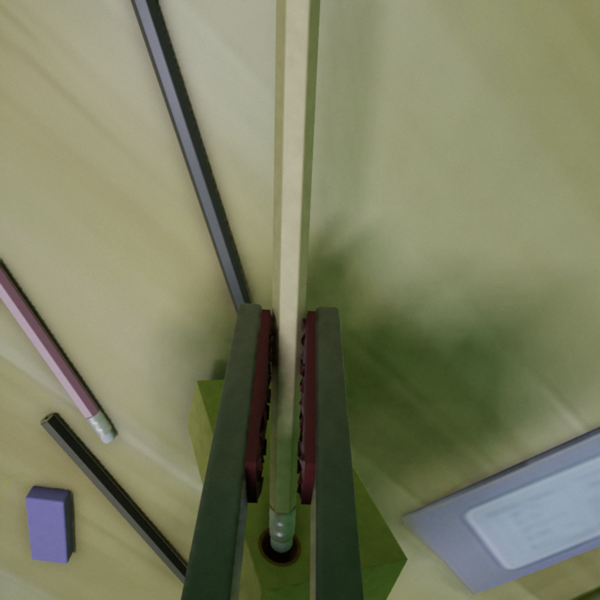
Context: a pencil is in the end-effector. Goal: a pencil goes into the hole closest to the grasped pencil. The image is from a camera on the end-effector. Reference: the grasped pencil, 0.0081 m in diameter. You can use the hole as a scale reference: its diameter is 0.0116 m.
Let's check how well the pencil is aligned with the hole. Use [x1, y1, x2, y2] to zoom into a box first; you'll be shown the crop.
[230, 480, 350, 600]
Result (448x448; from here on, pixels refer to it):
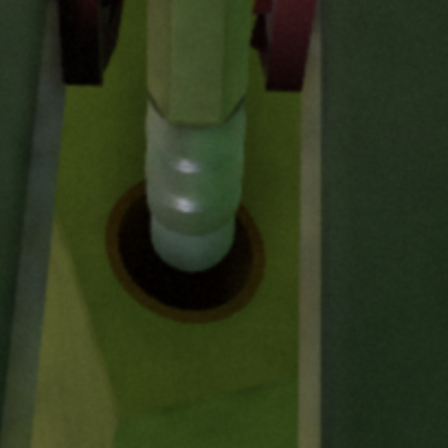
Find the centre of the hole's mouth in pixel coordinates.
(185, 246)
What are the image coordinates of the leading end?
(192, 239)
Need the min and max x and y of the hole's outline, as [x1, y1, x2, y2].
[117, 185, 253, 311]
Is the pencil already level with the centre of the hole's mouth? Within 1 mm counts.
yes
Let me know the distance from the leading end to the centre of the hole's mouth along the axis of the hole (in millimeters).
0.7 mm
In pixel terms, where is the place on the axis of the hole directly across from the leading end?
(187, 240)
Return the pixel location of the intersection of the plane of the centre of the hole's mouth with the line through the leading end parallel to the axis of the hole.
(190, 244)
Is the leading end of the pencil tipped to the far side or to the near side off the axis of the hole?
far side
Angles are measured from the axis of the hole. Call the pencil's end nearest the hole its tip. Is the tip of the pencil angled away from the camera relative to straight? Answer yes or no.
yes
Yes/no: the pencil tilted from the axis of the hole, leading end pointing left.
no
